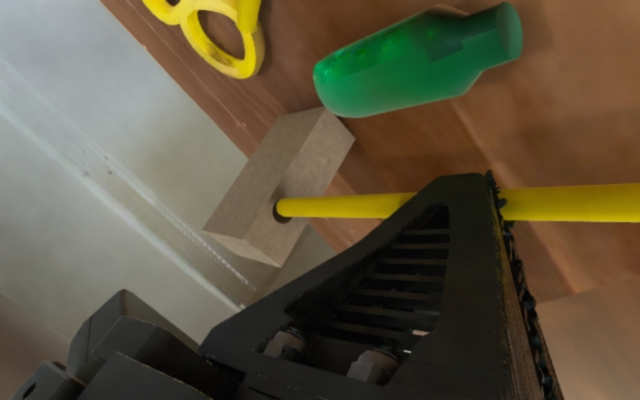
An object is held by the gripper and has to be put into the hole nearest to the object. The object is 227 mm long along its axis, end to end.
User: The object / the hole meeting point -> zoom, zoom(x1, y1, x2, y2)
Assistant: zoom(240, 160, 340, 260)
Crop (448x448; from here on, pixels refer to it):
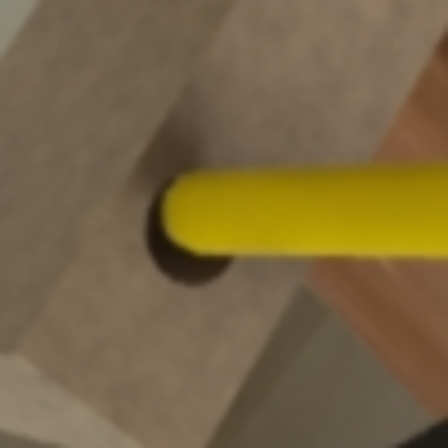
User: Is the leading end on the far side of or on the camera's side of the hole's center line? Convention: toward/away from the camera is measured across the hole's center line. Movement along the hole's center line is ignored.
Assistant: Camera's side
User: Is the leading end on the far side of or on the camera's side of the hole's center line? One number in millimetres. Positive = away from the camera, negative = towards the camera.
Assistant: -2.1
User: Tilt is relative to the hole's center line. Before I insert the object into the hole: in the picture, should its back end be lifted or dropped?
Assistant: Dropped
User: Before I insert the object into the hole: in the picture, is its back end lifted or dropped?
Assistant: Lifted
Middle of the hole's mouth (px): (193, 229)
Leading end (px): (185, 211)
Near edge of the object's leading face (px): (155, 208)
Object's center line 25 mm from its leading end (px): (355, 212)
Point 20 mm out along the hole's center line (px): (317, 241)
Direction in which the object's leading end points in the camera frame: [-0.66, 0.01, 0.75]
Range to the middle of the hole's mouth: 18.1 cm
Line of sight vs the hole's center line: 34°
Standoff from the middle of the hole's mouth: 1.4 mm
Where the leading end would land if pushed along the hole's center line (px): (177, 211)
